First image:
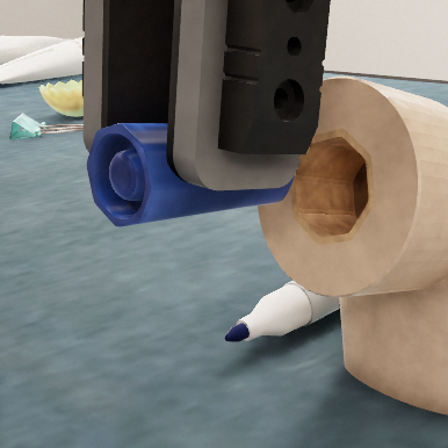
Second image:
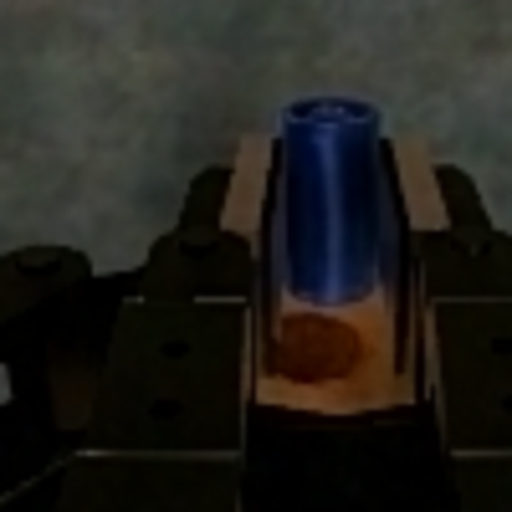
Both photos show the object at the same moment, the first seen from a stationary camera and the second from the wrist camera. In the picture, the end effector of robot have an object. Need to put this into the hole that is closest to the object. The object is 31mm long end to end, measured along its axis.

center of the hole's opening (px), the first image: (330, 187)
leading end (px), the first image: (265, 165)
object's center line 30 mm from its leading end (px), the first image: (123, 175)
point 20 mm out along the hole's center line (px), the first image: (254, 180)
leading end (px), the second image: (331, 287)
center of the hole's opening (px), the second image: (308, 346)
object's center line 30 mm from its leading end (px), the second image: (330, 116)
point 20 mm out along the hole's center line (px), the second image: (313, 253)
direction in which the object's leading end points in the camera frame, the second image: [0.00, 0.98, 0.19]
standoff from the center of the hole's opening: 15.1 mm
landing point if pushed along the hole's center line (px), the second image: (326, 357)
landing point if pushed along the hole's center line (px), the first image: (321, 171)

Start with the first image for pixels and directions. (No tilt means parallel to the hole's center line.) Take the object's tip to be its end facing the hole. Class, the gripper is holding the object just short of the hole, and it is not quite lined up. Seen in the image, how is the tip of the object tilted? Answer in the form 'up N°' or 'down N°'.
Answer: up 8°

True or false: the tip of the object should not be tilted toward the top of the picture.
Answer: True

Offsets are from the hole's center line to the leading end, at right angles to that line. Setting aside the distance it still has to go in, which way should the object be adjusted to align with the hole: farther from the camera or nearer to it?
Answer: Nearer

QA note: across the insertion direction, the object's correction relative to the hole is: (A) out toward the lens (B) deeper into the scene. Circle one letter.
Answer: A

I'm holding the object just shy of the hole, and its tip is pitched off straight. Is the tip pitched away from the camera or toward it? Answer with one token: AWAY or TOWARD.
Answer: AWAY

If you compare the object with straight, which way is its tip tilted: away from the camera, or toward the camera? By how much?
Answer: Away from the camera, 3 degrees

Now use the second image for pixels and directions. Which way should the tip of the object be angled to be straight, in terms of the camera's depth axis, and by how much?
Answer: Away from the camera, 8°

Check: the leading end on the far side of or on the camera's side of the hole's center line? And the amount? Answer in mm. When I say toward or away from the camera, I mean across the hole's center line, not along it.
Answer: camera's side, 2.7 mm

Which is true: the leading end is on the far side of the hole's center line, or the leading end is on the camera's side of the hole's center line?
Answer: camera's side
